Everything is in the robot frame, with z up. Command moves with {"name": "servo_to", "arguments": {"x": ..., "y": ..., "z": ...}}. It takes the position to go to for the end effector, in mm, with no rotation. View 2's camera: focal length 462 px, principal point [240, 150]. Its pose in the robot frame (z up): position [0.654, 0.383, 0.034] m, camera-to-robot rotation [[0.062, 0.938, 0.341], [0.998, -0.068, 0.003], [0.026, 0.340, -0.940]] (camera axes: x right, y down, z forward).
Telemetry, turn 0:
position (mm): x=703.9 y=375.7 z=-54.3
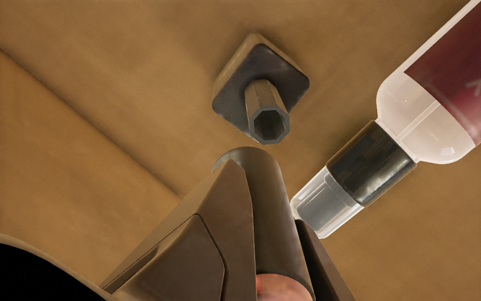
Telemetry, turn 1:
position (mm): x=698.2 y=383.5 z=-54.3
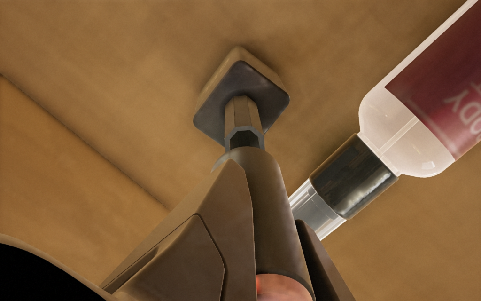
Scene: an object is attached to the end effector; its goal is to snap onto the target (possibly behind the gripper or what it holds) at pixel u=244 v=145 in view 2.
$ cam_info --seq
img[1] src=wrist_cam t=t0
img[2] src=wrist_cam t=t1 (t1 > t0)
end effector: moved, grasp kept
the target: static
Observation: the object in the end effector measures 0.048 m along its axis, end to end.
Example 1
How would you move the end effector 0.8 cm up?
{"name": "servo_to", "arguments": {"x": 698.2, "y": 383.5, "z": -46.3}}
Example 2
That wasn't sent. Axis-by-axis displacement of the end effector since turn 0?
x=-5.7 y=7.8 z=0.0
